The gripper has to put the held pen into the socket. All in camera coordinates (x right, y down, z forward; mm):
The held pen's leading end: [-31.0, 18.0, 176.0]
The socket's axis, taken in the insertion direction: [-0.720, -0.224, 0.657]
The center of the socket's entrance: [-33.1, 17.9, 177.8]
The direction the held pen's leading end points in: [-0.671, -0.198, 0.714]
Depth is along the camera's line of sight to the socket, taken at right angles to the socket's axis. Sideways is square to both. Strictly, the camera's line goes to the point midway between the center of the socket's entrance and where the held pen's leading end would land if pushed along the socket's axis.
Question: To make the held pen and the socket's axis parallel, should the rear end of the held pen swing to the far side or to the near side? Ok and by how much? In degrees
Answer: 5° to the far side
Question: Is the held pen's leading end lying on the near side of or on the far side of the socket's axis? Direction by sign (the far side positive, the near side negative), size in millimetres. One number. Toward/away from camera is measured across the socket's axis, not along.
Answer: 0
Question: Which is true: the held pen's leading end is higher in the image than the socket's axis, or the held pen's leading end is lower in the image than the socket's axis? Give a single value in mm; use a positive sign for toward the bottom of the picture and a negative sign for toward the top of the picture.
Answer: 0
